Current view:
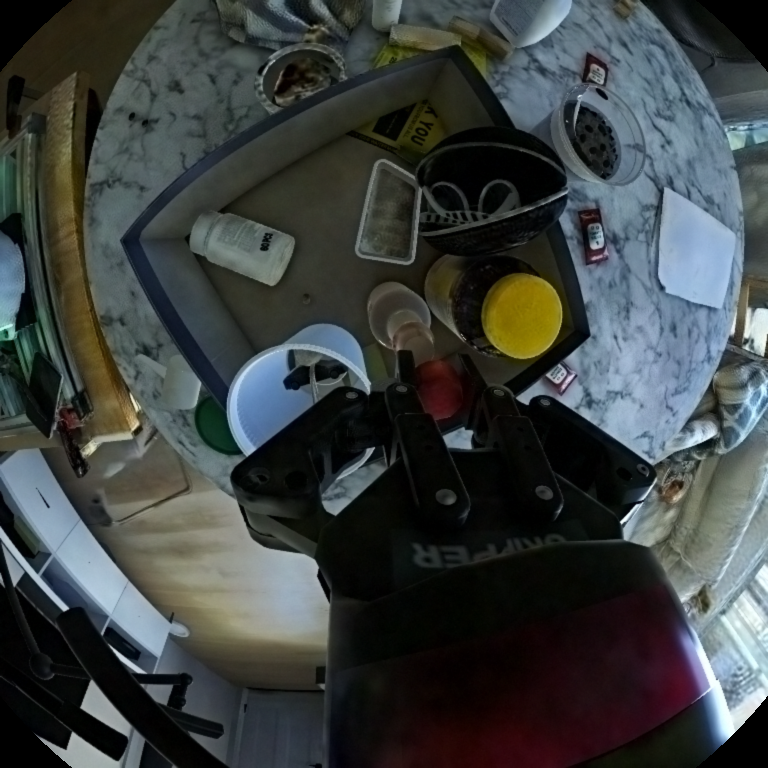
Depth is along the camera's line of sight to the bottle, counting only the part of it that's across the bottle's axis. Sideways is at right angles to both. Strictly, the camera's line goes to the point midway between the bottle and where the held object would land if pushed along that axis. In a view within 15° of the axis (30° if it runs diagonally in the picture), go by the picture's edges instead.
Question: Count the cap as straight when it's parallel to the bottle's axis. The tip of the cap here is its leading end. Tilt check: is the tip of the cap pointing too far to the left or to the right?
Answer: right

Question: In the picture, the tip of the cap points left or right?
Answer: right

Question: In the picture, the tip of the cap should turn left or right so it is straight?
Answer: left

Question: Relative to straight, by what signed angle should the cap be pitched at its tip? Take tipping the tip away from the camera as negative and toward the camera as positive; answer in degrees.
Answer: -10°

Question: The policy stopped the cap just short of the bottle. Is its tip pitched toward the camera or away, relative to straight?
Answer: Its tip is pitched toward the camera.

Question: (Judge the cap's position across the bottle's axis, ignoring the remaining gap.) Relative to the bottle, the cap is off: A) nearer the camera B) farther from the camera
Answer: B

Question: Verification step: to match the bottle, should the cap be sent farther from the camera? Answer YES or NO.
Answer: NO

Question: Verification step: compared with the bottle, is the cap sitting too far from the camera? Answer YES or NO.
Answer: YES
